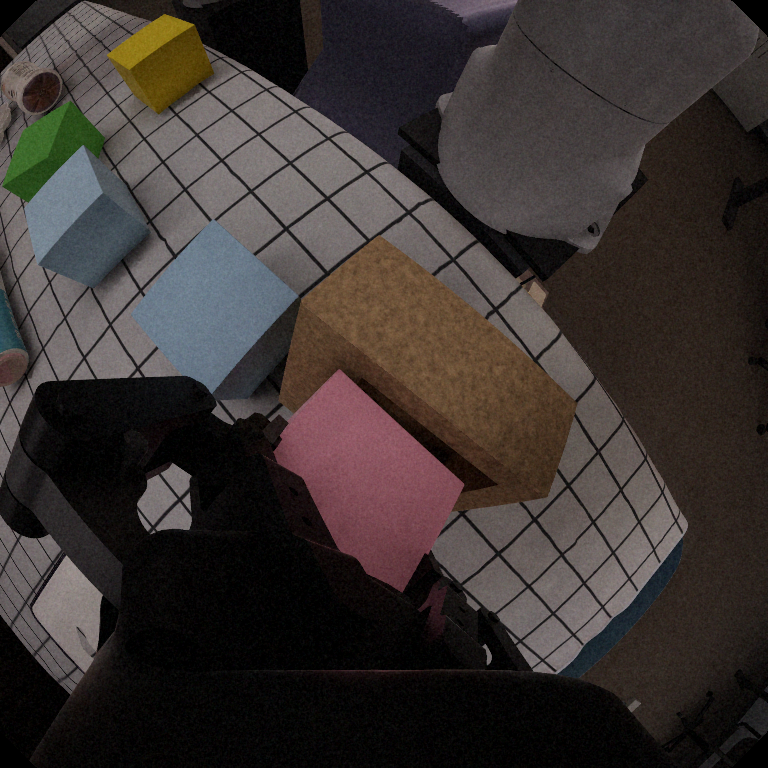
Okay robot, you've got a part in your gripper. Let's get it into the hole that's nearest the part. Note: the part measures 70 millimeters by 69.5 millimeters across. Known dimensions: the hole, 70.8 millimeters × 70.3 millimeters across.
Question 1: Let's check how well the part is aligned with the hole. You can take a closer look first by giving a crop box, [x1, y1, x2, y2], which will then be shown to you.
[190, 260, 540, 610]
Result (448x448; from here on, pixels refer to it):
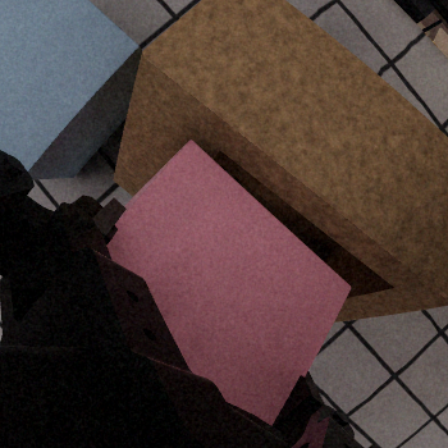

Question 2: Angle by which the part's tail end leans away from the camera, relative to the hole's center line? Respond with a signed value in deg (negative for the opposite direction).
-5

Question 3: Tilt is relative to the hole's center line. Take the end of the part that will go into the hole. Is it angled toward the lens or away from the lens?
Away from the lens

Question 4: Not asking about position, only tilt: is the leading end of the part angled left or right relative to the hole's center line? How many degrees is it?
0°

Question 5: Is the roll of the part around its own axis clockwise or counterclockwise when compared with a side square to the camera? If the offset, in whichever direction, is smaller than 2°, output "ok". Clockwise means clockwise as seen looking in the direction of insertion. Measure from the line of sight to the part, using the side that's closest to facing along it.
clockwise

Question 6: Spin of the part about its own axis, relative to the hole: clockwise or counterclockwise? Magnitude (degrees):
8° clockwise
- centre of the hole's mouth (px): (266, 245)
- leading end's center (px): (226, 239)
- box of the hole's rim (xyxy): [171, 147, 394, 307]
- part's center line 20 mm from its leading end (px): (196, 281)
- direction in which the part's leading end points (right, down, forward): [0.50, -0.65, 0.57]
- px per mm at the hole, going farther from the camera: 1.0
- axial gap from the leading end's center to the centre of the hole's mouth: 5.8 mm
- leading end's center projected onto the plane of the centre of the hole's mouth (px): (235, 227)
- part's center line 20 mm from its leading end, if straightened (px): (195, 282)
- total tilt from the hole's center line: 5°
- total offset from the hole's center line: 13.5 mm
